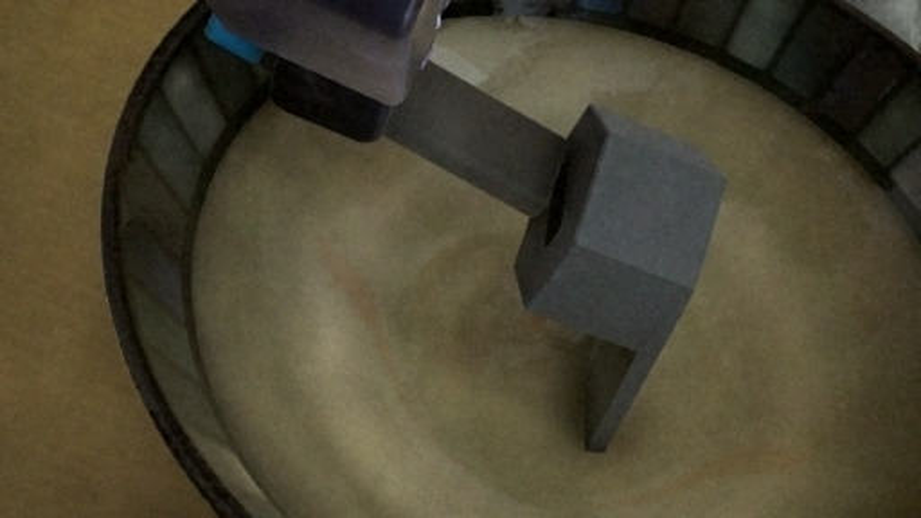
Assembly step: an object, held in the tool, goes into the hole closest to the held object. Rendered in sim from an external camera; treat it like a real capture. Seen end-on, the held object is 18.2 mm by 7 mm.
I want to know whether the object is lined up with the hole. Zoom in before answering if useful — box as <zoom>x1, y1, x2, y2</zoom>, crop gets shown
<zoom>340, 50, 630, 340</zoom>
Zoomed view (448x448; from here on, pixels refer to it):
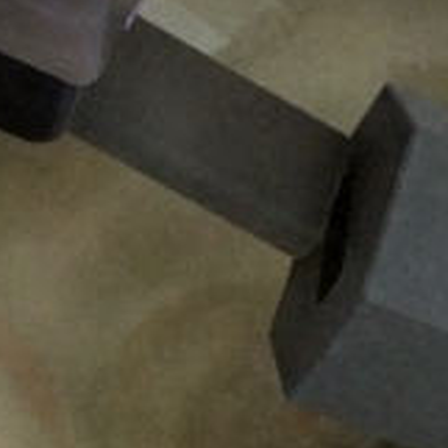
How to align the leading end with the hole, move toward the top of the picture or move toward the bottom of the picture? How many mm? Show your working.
Leading end at (328, 200), hole at (335, 237)
Gap along the axis ≈ 1.8 mm
Pushed straight in, it lands at (341, 205)
Its miss has a component of 31.6 px toward the top of the picture
Scale that way ≈ 7.88 px/mm
Offset = 31.6 / 7.88 = 4.0 mm
Answer: 4.0 mm down
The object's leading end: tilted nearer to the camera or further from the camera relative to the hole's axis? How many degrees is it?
1° further
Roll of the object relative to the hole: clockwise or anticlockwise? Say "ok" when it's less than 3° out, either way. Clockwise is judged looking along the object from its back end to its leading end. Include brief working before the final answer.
Across its leading end, its midline runs from (311, 254) to (344, 149)
Matched to the hole, that would run from (315, 249) to (340, 154)
So it's rolled about 7° clockwise
Answer: Clockwise
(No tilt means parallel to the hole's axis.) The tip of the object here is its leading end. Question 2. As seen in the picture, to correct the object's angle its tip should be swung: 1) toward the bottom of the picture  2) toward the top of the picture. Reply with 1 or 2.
2
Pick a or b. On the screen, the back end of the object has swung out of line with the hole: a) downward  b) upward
b
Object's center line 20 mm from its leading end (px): (194, 124)
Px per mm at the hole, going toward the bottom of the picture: 7.9
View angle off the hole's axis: 76°
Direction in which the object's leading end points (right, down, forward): [0.86, 0.47, 0.20]
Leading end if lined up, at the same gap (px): (322, 232)
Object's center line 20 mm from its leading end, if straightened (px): (184, 143)
